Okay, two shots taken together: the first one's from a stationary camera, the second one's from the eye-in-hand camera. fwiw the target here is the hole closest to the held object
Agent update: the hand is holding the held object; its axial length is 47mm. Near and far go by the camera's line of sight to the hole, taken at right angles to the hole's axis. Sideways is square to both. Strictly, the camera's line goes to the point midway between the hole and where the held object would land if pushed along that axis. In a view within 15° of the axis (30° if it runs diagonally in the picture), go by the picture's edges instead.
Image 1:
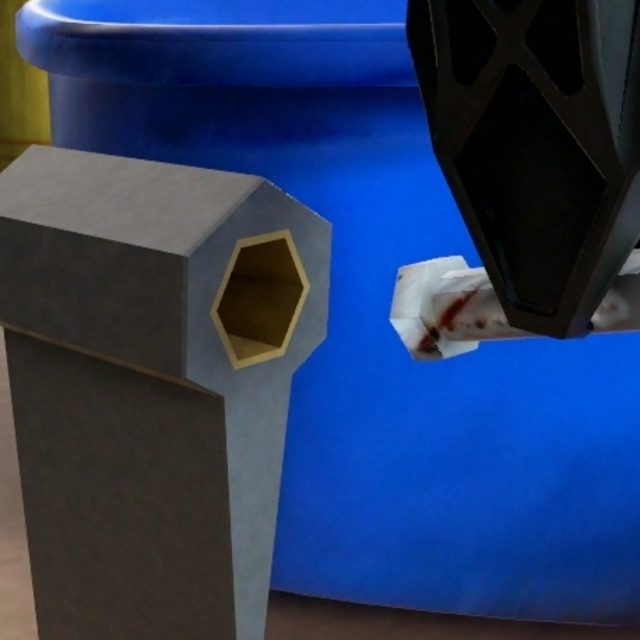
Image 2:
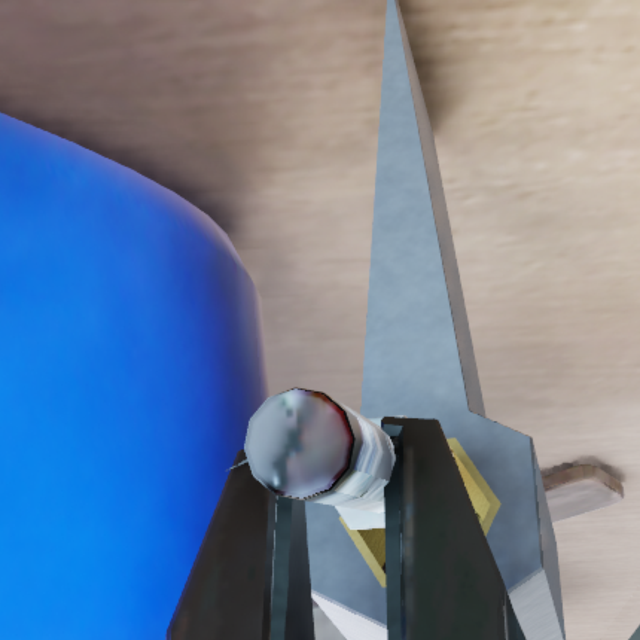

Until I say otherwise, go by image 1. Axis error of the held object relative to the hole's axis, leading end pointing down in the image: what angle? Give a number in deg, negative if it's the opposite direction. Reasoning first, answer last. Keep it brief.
Leading end at (421, 309)
20 mm back along its center line: (599, 293)
If it were straight, that would be at (603, 349)
The difference has a component of 53.3 px up in the image
At about 10.63 px/mm, that's 53.3 / 10.63 = 5.0 mm
Its back end leans asin(5.0 / 20) = 14° that way, so its leading end points down in the image
So: 14
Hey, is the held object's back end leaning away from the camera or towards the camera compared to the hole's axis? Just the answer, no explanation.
Towards
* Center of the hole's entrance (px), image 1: (261, 299)
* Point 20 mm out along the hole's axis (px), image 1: (403, 332)
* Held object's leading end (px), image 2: (381, 473)
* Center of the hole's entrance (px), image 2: (419, 511)
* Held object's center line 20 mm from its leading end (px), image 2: (352, 463)
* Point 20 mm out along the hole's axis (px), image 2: (390, 451)
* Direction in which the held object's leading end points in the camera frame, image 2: [0.11, 0.17, 0.98]
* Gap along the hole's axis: 21.6 mm
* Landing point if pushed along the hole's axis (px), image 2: (414, 536)
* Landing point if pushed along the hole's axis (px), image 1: (266, 276)
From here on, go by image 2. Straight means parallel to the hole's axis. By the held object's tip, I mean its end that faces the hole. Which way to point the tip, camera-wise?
Toward the camera.
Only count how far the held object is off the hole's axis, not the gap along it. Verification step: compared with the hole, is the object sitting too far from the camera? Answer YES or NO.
NO
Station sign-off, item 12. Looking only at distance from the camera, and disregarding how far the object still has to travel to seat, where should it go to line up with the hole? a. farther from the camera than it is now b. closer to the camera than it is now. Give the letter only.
a
